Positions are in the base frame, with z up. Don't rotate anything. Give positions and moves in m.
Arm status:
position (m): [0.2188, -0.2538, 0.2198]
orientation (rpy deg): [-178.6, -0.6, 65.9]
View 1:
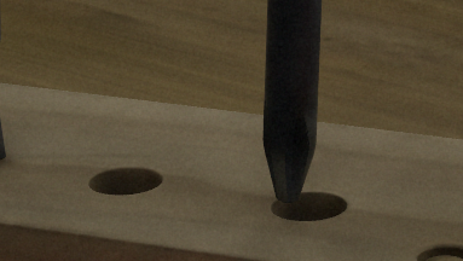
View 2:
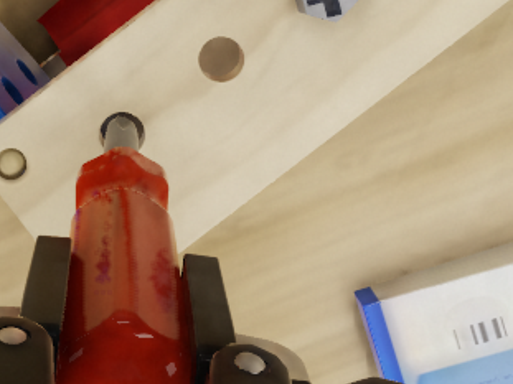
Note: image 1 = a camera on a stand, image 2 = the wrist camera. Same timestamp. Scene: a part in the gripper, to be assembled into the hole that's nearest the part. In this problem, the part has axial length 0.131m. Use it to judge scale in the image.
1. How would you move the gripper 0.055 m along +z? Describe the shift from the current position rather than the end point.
[0.0000, 0.0000, 0.0550]
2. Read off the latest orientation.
[-178.6, -0.6, 65.9]
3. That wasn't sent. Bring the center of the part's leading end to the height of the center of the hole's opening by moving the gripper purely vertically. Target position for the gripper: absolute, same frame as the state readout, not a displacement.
[0.2188, -0.2538, 0.2174]
